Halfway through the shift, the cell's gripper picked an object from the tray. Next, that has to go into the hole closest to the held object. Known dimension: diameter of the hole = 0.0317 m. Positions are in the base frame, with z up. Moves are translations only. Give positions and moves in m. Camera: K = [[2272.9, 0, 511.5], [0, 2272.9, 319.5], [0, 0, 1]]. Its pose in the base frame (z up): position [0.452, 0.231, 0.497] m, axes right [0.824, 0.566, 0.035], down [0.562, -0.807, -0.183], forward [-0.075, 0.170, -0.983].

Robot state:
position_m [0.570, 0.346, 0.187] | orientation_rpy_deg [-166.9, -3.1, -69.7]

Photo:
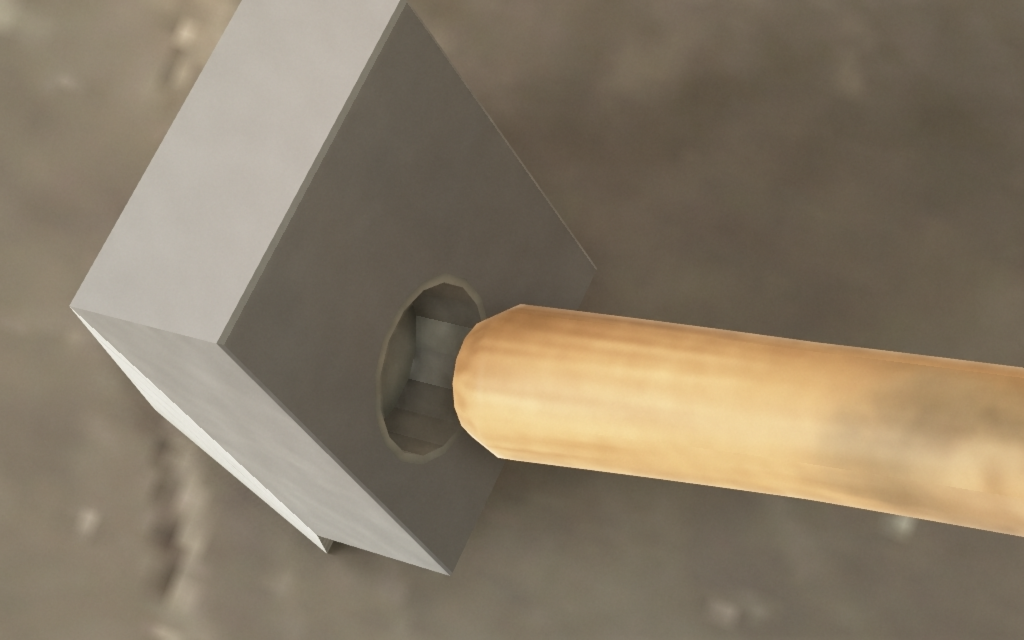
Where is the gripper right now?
[0.570, 0.346, 0.187]
